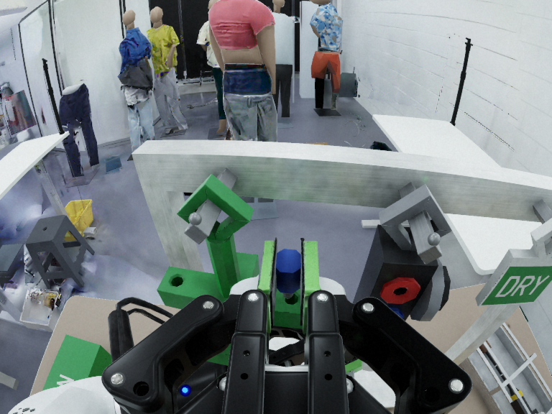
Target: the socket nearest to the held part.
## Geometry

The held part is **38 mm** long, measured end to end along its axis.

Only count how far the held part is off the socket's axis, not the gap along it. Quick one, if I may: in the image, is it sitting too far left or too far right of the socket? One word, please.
left

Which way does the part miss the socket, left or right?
left

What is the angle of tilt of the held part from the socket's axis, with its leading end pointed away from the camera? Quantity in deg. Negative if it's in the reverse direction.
5

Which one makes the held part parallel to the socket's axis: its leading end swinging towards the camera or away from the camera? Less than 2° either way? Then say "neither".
towards

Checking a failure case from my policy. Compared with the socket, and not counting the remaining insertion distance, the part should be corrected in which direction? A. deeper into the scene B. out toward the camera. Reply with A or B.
A

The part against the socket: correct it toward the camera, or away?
away
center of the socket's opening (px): (291,297)
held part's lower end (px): (287,296)
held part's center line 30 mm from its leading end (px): (288,269)
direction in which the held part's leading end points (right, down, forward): [0.03, 0.74, 0.67]
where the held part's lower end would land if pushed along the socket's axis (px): (287,305)
